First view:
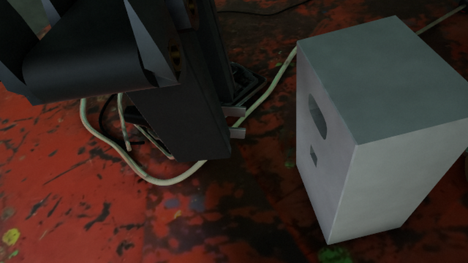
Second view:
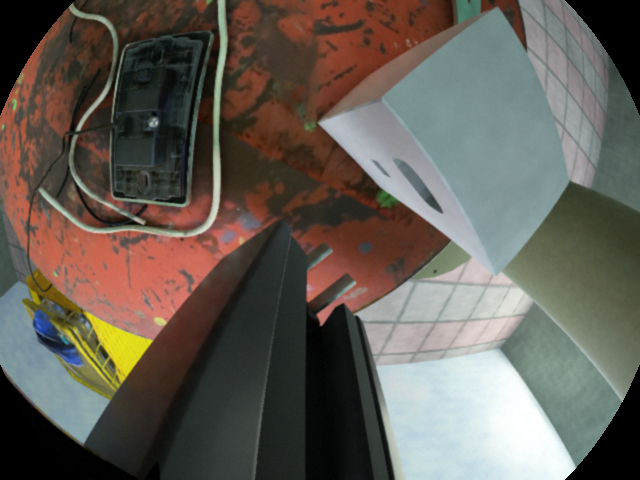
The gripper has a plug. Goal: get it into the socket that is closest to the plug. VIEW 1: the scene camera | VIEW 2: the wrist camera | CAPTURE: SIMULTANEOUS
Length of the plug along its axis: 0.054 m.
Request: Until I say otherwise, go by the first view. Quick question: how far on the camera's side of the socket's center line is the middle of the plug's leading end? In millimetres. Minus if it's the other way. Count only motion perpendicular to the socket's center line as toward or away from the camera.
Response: 3

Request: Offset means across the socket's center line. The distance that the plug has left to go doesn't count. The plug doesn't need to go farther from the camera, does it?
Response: Yes, it does.

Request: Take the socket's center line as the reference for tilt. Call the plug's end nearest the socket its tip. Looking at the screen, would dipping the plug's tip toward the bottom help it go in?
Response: No

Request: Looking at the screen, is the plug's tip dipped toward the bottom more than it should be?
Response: Yes

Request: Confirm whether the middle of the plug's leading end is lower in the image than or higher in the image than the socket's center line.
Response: higher

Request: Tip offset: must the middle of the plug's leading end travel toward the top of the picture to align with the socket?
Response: no

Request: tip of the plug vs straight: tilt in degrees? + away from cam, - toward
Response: +3°

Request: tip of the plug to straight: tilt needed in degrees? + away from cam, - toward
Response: -3°
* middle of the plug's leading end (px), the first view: (245, 122)
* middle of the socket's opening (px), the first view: (317, 116)
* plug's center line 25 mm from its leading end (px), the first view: (190, 118)
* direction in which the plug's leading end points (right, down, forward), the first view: [1.00, 0.07, 0.02]
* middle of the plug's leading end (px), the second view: (340, 262)
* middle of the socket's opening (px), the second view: (418, 185)
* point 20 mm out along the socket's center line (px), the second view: (372, 230)
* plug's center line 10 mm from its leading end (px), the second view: (313, 283)
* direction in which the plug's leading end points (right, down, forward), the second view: [0.79, -0.61, 0.06]
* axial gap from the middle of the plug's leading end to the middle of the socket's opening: 33 mm
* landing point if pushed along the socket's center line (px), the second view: (422, 184)
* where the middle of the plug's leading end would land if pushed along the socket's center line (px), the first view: (315, 104)

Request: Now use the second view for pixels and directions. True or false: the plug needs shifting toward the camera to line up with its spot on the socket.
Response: False

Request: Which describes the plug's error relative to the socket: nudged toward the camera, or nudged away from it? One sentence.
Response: It's nudged toward the camera.
